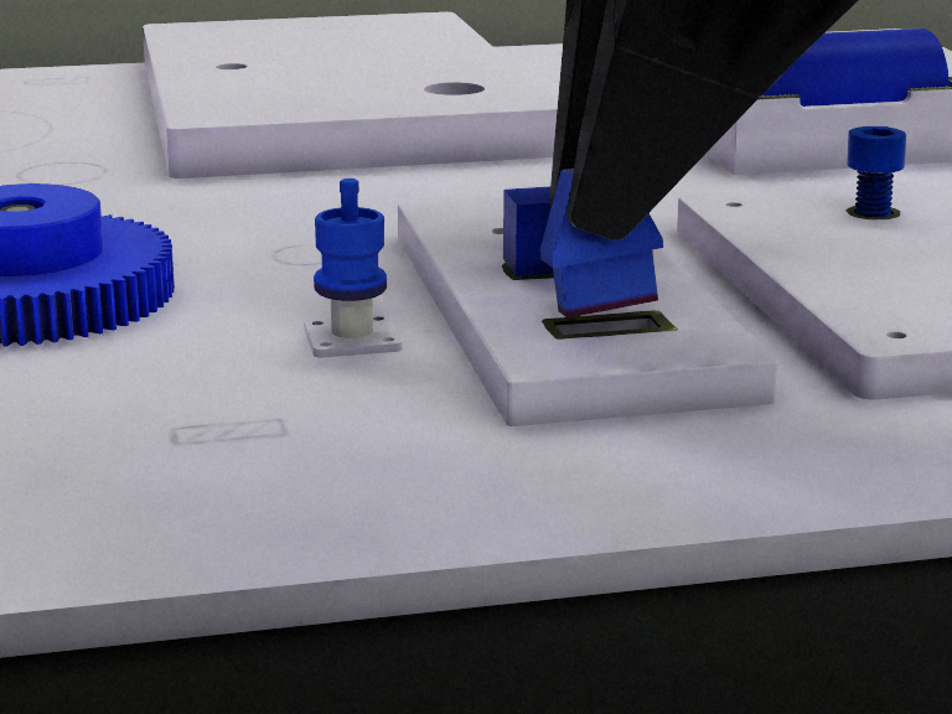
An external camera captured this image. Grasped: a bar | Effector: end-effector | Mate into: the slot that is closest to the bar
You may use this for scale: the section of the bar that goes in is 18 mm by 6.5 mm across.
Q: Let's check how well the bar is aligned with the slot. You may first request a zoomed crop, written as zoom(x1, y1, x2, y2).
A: zoom(520, 190, 690, 360)
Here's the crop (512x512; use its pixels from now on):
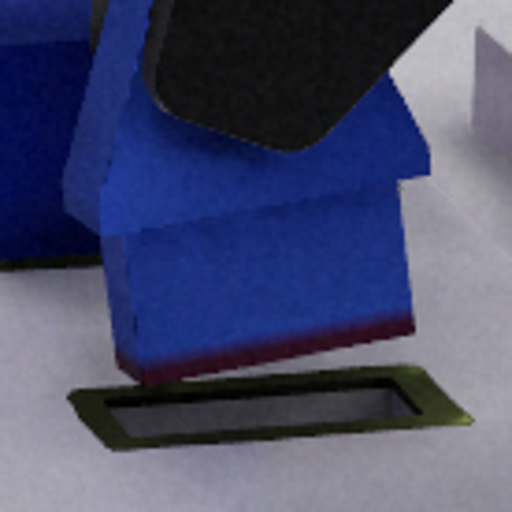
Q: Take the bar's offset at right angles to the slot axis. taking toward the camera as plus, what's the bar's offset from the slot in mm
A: +2 mm
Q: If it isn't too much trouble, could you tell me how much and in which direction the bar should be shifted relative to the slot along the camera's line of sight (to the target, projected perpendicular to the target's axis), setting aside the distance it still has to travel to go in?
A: 2 mm away from the camera
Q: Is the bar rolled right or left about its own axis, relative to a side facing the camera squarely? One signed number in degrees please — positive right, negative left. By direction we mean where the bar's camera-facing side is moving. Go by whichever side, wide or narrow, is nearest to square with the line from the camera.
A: 16
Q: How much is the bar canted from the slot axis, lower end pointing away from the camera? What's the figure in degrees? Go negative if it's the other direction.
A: -5
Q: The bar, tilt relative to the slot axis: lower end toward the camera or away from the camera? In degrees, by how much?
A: 5° toward
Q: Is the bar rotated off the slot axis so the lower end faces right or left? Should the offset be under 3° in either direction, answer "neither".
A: Right
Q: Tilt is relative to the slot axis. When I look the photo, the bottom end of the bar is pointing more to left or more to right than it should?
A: right
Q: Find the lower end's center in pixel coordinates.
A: (265, 350)
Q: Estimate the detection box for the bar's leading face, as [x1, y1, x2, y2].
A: [114, 314, 417, 387]
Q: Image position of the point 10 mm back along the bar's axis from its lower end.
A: (246, 194)
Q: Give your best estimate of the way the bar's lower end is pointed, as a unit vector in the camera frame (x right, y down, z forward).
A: [0.13, 0.96, 0.26]
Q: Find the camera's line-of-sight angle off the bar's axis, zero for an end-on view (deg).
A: 76
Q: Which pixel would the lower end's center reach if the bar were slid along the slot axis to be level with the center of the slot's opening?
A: (263, 416)
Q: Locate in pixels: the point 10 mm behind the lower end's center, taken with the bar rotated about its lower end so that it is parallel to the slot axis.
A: (268, 197)
